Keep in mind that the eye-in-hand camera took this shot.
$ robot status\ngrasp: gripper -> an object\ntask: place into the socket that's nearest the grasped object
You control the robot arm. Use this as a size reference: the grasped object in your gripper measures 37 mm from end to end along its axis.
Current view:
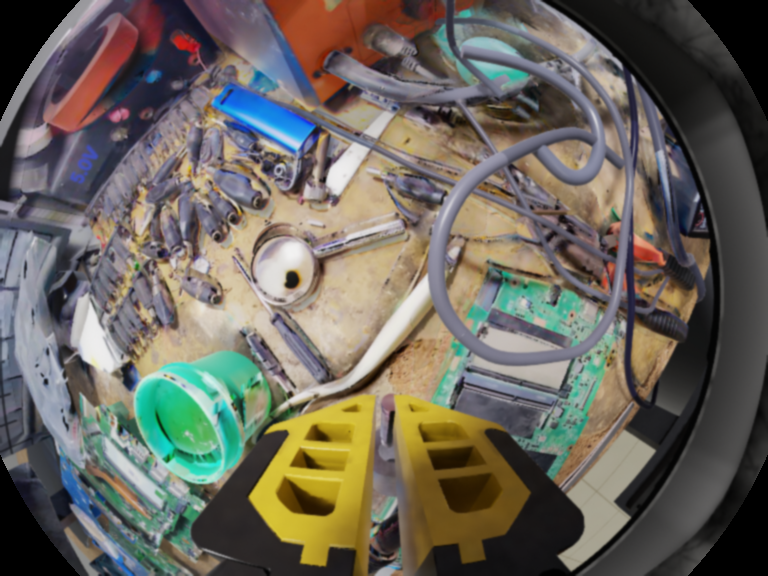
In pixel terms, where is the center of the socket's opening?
(392, 450)
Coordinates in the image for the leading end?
(388, 446)
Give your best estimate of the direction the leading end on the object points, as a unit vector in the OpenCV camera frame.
[-0.02, 0.81, 0.59]
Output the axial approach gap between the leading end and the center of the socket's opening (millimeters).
4.0 mm
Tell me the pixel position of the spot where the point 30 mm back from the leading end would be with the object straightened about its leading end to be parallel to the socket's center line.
(385, 406)
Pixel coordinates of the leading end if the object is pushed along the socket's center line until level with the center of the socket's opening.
(388, 450)
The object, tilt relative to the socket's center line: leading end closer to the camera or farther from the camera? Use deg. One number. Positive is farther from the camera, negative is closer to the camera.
5
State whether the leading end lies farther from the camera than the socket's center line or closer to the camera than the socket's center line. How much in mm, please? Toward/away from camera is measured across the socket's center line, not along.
Farther, 0.1 mm
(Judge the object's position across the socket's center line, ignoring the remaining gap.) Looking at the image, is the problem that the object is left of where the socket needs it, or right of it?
It's left of it.
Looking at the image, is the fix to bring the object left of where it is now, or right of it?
The fix is to bring it right.
